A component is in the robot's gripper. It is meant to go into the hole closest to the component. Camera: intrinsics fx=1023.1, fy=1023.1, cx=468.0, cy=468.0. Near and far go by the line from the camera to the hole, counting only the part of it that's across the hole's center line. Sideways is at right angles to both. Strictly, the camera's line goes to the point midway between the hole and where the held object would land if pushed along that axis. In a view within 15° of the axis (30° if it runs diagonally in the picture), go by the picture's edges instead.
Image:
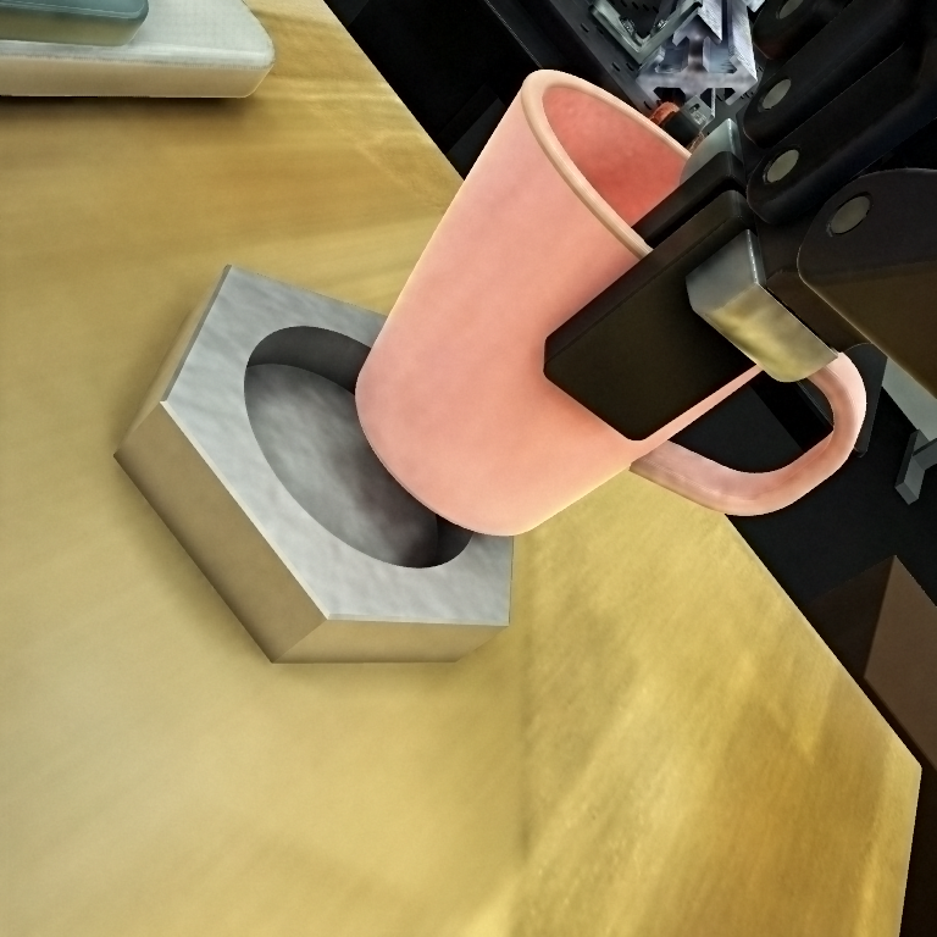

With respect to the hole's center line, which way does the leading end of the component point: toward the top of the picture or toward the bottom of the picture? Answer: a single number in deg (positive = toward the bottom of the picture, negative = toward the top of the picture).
6
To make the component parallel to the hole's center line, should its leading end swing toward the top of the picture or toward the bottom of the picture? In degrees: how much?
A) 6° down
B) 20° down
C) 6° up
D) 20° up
C
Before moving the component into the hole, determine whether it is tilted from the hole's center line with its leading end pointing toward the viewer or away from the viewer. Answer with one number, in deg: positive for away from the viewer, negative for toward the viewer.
1
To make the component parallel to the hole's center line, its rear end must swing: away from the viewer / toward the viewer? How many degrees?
away, 1°
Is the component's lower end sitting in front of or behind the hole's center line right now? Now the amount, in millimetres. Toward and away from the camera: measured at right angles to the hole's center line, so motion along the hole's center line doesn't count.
behind, 15.7 mm
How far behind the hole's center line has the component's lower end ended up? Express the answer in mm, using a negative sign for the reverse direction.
15.7
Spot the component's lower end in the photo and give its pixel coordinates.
(451, 444)
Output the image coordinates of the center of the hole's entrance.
(369, 441)
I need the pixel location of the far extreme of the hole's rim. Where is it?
(426, 395)
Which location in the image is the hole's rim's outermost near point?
(295, 500)
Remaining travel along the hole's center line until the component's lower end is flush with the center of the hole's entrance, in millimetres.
3.9 mm
